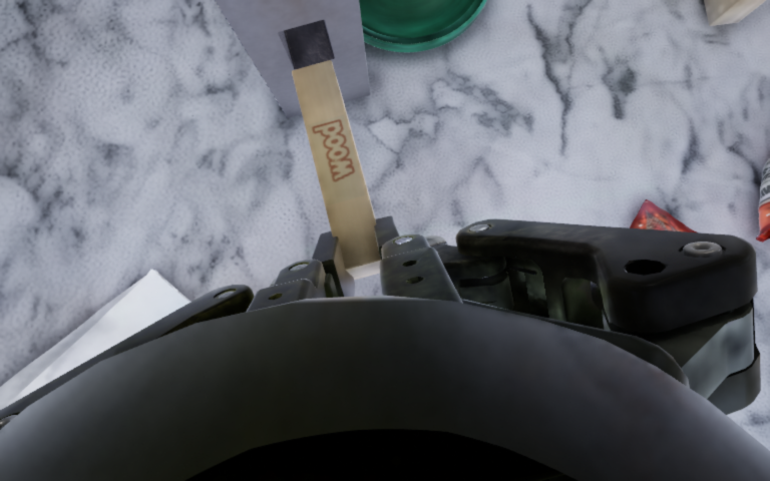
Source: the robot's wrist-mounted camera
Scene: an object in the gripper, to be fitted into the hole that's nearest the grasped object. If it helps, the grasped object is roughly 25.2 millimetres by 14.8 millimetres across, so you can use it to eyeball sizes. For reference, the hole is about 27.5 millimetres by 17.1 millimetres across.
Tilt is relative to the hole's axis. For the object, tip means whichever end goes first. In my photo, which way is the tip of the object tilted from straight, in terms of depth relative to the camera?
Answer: Away from the camera
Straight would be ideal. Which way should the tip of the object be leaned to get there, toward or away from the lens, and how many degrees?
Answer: Toward the lens, 6°
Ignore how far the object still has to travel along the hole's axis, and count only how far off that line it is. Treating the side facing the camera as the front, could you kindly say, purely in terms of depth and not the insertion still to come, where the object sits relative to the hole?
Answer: Behind it
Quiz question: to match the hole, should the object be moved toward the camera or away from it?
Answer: Toward it
